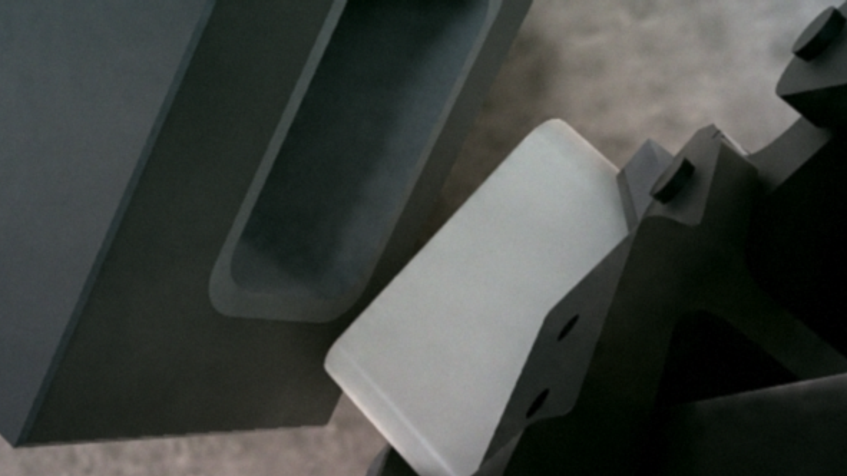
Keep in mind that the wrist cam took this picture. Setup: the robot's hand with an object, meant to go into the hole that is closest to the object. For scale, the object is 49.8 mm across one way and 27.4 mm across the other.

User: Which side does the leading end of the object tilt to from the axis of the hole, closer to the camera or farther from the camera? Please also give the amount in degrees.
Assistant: Closer, 9°

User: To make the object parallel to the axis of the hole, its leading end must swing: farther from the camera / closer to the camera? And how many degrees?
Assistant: Farther, 9°
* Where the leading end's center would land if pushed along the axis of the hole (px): (418, 230)
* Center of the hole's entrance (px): (366, 129)
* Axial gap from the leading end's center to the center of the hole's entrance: 8 mm

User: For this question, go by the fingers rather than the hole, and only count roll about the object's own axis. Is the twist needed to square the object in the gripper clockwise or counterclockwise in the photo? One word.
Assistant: counterclockwise

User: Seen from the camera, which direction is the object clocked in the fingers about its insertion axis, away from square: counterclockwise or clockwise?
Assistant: clockwise

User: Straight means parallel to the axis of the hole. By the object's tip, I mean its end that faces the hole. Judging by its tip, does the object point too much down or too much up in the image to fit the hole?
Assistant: up

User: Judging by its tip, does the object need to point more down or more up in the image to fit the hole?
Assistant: down

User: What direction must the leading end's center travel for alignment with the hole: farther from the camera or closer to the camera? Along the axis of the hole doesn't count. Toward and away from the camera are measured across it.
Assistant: Closer
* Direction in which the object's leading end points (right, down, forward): [-0.66, -0.67, 0.34]

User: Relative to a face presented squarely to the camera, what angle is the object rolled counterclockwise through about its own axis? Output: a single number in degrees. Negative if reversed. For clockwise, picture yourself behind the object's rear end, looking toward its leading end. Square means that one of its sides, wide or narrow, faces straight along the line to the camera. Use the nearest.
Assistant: 5

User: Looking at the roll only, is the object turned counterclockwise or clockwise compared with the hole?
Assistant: Clockwise
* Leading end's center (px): (457, 255)
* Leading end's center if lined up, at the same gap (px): (411, 154)
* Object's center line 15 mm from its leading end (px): (526, 323)
